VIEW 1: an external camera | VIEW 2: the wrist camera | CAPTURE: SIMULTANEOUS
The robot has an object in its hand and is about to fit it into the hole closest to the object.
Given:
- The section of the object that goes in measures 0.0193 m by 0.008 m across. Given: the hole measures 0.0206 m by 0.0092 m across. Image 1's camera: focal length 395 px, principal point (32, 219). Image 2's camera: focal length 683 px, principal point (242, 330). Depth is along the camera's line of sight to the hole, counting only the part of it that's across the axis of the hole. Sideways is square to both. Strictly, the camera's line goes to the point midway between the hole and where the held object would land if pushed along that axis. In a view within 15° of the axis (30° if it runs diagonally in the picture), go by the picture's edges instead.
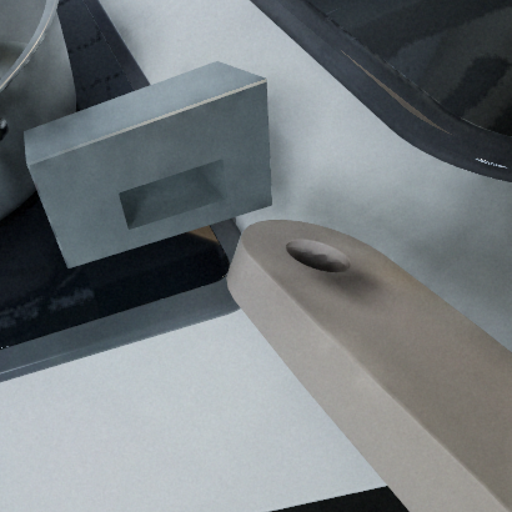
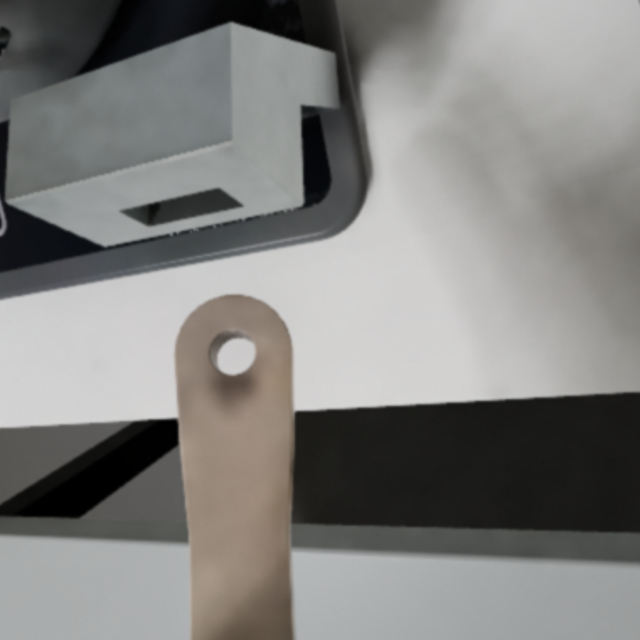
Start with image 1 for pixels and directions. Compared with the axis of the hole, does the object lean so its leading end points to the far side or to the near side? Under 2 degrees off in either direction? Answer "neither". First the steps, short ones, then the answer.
Leading end at (268, 239)
30 mm back along its center line: (442, 410)
If it were straight, that would be at (440, 409)
The difference has a component of 2.4 px to the far side
At about 5.22 px/mm, that's 2.4 / 5.22 = 0.5 mm
Its rear end leans asin(0.5 / 30) = 1° that way, so its leading end points to the near side
Answer: neither
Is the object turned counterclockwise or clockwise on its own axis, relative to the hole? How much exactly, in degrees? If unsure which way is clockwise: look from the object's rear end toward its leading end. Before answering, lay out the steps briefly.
Across its leading end, its midline runs from (260, 259) to (276, 218)
Matched to the hole, that would run from (269, 257) to (267, 220)
So it's rolled about 21° clockwise
Answer: 21 degrees clockwise
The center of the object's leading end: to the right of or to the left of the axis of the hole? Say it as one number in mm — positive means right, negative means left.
+7.0
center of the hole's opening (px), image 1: (173, 195)
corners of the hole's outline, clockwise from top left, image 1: (118, 193), (222, 158), (227, 198), (128, 230)
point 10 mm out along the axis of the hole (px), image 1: (193, 221)
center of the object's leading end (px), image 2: (234, 299)
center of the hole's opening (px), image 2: (181, 208)
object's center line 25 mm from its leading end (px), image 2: (238, 449)
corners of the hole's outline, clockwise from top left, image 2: (118, 210), (219, 187), (244, 206), (148, 226)
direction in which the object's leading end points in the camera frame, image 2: [-0.03, -0.98, 0.20]
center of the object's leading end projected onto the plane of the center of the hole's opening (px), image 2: (233, 203)
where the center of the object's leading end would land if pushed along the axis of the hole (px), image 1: (220, 192)
